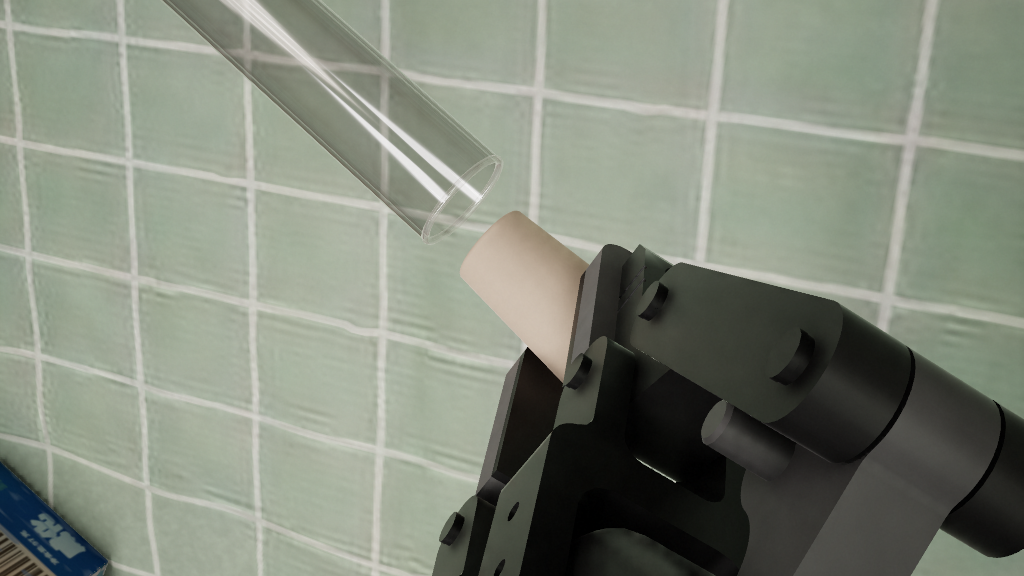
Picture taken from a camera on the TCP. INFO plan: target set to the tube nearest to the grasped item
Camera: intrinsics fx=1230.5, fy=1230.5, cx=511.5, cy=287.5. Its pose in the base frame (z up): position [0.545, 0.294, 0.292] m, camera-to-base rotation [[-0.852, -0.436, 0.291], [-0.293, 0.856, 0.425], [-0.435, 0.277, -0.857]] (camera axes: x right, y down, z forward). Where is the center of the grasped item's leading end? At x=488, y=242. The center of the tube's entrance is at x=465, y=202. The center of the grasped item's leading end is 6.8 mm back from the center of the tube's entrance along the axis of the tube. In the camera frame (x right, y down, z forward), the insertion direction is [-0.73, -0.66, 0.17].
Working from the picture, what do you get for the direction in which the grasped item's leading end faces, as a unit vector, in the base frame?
[0.96, -0.27, -0.02]
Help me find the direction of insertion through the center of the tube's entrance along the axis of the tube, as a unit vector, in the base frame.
[0.96, -0.28, -0.01]
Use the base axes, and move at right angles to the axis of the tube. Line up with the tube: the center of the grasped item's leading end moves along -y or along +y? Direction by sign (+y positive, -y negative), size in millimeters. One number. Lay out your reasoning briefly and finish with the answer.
Move toward the bottom of the picture ≈ -2.5 mm, along [0.25, 0.84, 0.48]
Move to the far side ≈ -3.9 mm, along [0.12, 0.46, -0.88]
y: -2.5 × 0.84 + -3.9 × 0.46 = -3.9 mm
Final answer: -3.9
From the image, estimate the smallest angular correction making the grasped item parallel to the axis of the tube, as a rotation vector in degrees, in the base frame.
[0, -1, -1]
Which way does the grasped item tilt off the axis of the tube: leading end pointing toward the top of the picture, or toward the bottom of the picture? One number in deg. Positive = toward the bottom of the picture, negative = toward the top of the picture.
0
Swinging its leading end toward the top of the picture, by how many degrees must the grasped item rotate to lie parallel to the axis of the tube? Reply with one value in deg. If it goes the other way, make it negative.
0
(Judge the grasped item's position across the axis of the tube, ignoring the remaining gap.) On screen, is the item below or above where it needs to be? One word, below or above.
below
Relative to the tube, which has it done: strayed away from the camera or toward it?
away
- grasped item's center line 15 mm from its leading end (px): x=551, y=298
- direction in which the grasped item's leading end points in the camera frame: [-0.73, -0.66, 0.19]
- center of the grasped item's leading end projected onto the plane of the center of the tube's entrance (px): x=460, y=217
